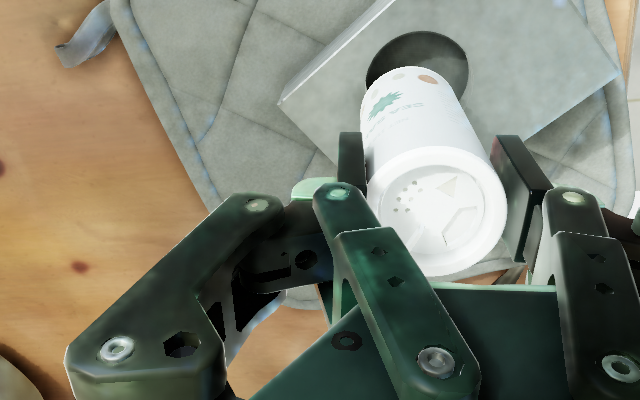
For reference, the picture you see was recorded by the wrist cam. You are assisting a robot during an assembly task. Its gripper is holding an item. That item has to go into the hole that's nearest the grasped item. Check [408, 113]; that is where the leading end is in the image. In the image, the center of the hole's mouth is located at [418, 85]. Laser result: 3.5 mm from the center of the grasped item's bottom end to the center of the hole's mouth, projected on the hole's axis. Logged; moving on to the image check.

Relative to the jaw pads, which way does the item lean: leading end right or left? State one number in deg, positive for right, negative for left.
+1
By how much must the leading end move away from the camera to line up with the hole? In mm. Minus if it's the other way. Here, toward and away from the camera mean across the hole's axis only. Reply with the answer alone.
-9.8
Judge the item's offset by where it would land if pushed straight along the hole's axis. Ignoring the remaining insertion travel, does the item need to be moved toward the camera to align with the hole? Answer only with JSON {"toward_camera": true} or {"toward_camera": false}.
{"toward_camera": true}
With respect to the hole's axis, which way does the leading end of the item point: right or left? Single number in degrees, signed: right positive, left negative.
-1
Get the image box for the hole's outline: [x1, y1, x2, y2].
[365, 30, 473, 135]
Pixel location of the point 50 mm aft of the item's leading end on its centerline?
[419, 161]
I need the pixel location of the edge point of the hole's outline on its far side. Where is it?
[428, 134]
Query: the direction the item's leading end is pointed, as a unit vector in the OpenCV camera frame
[0.07, -0.47, 0.88]
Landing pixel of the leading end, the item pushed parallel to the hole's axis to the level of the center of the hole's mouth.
[408, 110]
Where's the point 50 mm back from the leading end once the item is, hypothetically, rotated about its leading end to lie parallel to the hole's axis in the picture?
[417, 164]
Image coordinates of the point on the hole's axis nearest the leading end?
[419, 88]
